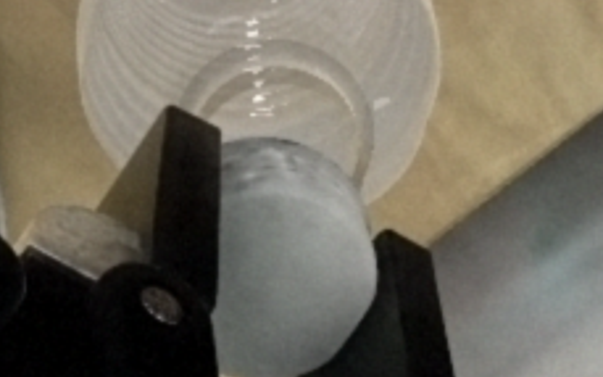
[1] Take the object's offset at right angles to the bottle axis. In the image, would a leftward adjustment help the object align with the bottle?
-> No
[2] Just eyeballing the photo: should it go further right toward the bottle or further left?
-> It should go further right.
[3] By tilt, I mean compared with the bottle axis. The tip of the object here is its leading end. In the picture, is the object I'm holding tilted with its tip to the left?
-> Yes
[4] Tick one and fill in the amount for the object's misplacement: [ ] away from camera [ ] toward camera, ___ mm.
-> Toward camera, 2 mm
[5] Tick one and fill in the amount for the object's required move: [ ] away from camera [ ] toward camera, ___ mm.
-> Away from camera, 2 mm
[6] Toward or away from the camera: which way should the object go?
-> Away from the camera
